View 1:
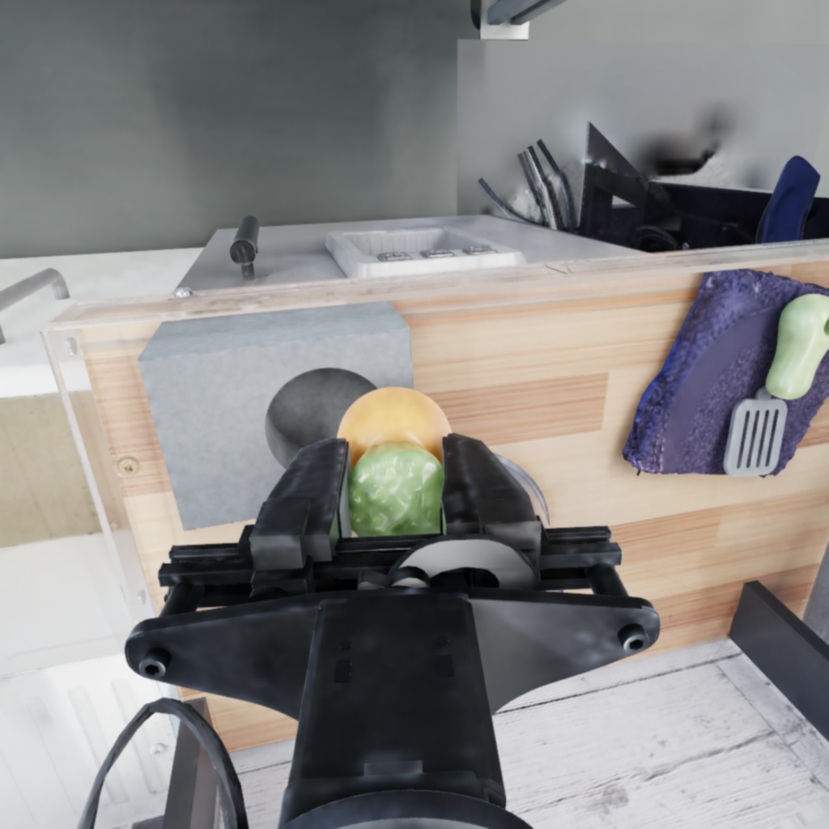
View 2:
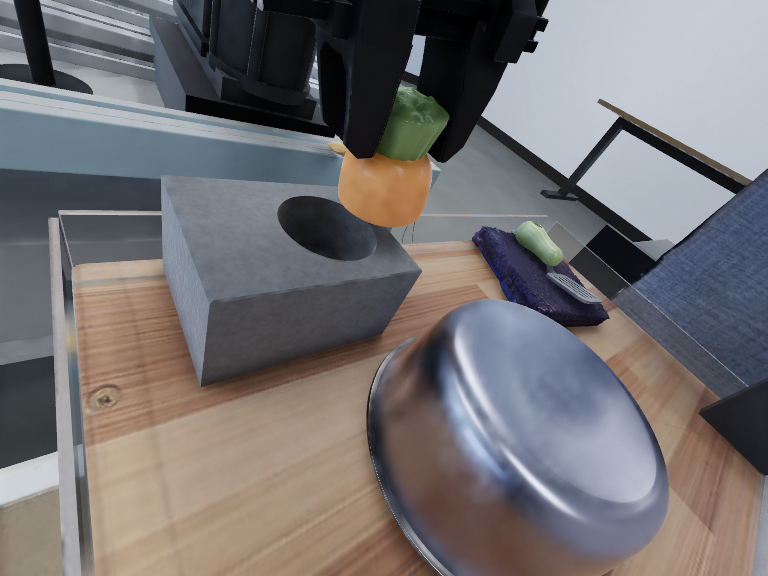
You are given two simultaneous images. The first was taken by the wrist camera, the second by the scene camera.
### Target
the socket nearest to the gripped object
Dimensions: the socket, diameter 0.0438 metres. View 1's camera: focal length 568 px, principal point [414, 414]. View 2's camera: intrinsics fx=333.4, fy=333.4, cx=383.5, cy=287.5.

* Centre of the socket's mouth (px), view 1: [328, 427]
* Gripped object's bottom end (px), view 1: [394, 438]
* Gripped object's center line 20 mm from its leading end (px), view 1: [395, 466]
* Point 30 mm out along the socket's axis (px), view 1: [338, 468]
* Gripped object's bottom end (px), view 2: [380, 201]
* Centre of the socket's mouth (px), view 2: [329, 225]
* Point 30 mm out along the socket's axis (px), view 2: [352, 161]
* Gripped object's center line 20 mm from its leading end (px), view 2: [391, 159]
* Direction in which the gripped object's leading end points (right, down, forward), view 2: [-0.23, 0.66, 0.71]
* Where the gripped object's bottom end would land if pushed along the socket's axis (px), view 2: [368, 226]
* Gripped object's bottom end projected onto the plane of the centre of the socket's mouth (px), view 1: [387, 421]

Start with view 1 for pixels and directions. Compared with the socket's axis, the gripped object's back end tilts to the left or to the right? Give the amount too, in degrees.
10° left

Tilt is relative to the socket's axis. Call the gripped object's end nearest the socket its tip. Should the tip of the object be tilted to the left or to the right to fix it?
The tip should be tilted to the left.

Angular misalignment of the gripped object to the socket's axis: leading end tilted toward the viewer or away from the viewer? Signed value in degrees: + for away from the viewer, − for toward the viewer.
3
